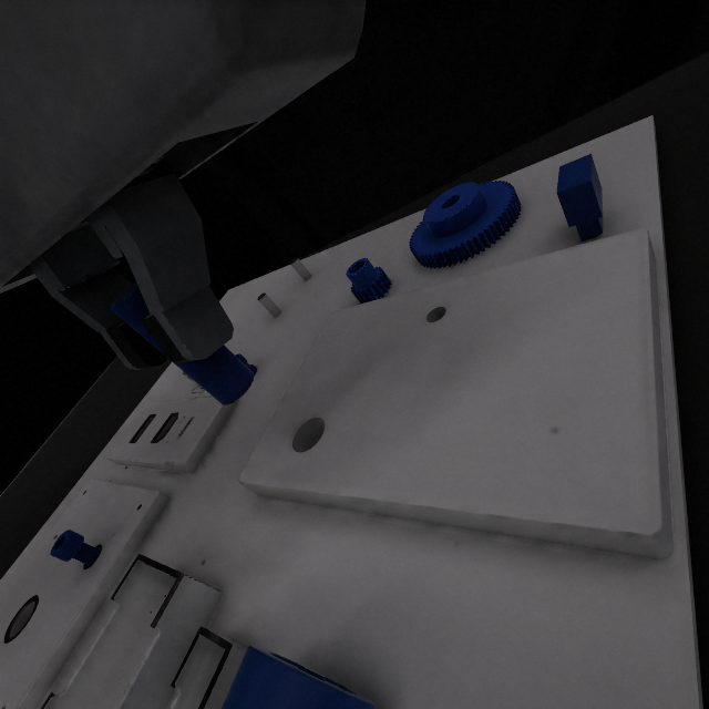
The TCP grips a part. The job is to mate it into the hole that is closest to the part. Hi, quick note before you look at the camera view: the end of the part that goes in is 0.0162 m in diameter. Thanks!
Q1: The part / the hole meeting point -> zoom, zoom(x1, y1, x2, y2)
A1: zoom(30, 190, 370, 530)
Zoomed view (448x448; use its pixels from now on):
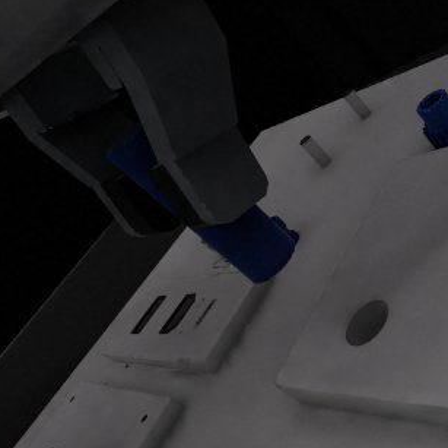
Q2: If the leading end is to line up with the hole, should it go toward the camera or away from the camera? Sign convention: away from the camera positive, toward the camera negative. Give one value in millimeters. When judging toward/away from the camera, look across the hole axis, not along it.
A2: -3.9
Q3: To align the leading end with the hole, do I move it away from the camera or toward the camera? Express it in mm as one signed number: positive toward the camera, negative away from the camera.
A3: 3.9
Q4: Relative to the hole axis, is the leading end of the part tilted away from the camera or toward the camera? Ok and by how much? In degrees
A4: 0.0°
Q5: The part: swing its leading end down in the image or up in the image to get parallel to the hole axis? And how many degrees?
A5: 1.5° up
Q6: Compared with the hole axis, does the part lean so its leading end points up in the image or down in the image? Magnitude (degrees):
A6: 1.5° down
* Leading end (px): [274, 261]
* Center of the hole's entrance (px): [366, 322]
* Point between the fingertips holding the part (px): [203, 222]
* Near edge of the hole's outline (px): [378, 332]
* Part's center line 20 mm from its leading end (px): [222, 214]
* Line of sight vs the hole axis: 55.8°
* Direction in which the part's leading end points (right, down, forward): [0.54, 0.67, 0.51]
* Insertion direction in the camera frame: [0.56, 0.65, 0.51]
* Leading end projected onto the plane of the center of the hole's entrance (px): [351, 328]
